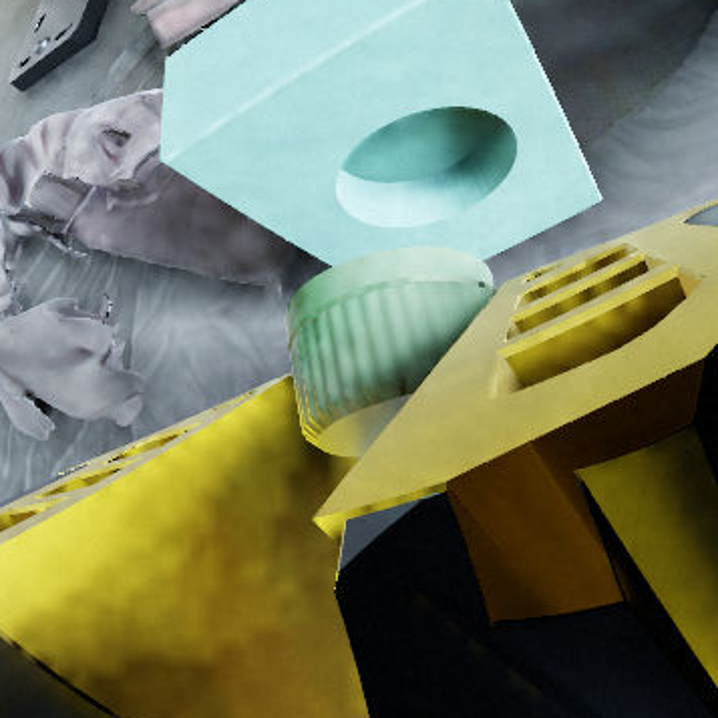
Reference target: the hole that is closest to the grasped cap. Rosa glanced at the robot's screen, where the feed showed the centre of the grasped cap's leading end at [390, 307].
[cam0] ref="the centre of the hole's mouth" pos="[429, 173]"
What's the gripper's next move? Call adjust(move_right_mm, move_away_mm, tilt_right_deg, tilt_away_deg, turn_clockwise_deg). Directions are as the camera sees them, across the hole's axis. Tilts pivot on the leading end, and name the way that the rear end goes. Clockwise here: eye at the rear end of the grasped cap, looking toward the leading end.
adjust(11.3, 3.7, 1, 4, 0)
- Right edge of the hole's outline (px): [517, 147]
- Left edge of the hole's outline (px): [338, 200]
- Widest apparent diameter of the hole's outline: 188 px
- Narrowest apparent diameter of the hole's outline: 110 px
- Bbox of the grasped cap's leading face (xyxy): [285, 246, 491, 353]
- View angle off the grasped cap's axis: 62.6°
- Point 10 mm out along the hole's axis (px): [447, 224]
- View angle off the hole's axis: 54.8°
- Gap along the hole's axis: 22.0 mm
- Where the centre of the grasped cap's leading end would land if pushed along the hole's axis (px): [356, 180]
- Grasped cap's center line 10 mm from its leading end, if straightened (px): [409, 375]
